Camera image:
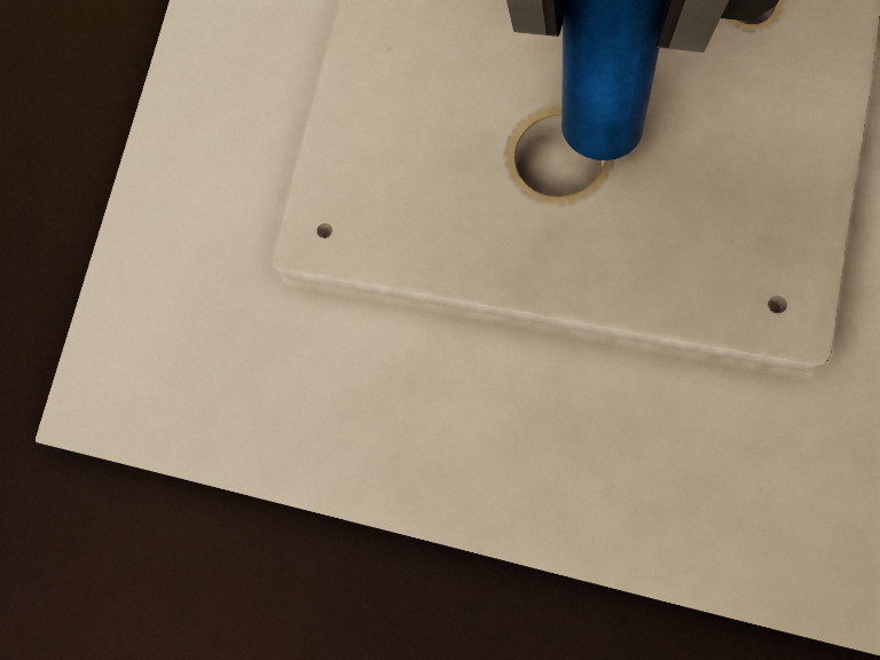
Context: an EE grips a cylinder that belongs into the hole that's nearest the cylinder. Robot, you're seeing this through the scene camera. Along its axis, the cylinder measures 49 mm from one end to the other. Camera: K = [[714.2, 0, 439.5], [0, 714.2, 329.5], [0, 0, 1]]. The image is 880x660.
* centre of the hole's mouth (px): (559, 154)
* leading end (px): (601, 128)
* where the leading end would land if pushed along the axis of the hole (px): (601, 134)
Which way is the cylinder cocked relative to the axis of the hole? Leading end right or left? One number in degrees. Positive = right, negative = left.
0
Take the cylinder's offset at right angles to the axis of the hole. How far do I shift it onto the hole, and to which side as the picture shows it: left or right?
8.0 mm to the left
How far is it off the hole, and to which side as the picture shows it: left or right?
8.0 mm to the right
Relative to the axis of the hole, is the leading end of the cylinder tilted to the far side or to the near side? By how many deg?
near side, 7 degrees
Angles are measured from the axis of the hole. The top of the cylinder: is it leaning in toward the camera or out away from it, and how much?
Out away from the camera, 7 degrees
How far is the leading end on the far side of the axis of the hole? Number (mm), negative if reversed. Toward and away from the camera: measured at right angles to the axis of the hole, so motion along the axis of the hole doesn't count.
4.5
